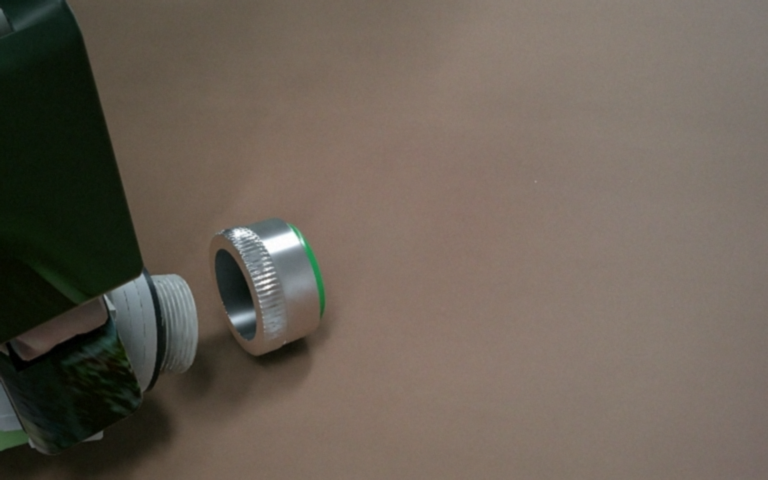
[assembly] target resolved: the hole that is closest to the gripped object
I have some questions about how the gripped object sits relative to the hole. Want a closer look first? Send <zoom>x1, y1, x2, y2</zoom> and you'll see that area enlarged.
<zoom>60, 150, 310, 400</zoom>
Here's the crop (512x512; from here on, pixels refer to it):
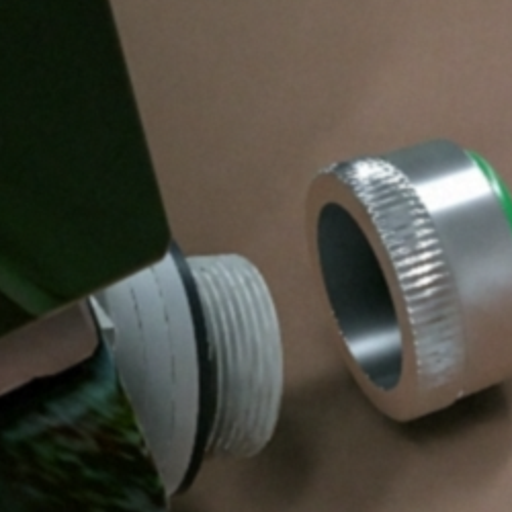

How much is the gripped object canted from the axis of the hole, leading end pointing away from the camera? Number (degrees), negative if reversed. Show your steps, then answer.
If it were straight, the gripped object would be seen about 75° from end-on
It's seen about 68° from end-on
Its tail end leans 75 - 68 = 7° towards the camera, so its leading end points away from the camera
So: +7

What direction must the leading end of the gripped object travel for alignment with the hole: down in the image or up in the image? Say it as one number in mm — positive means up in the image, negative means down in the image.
+1.9

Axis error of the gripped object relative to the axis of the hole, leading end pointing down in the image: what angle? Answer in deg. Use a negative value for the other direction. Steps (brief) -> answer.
Leading end at [243, 355]
10 mm back along its center line: [151, 363]
If it were straight, that would be at [152, 386]
The difference has a component of 22.0 px up in the image
At about 9.86 px/mm, that's 22.0 / 9.86 = 2.2 mm
Its tail end leans asin(2.2 / 10) = 13° that way, so its leading end points down in the image
So: +13

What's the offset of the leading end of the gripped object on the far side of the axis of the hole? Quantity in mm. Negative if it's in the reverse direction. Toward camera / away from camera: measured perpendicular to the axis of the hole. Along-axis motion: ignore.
-6.7

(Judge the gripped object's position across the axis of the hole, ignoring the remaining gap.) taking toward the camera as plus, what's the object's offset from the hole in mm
+6.7 mm
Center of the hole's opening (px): [358, 296]
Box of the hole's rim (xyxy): [317, 202, 402, 390]
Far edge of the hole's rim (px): [330, 306]
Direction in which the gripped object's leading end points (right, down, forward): [0.86, -0.05, 0.51]
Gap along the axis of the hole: 15.9 mm
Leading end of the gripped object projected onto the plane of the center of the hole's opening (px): [383, 307]
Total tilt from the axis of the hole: 15 deg
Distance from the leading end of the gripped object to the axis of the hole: 6.9 mm
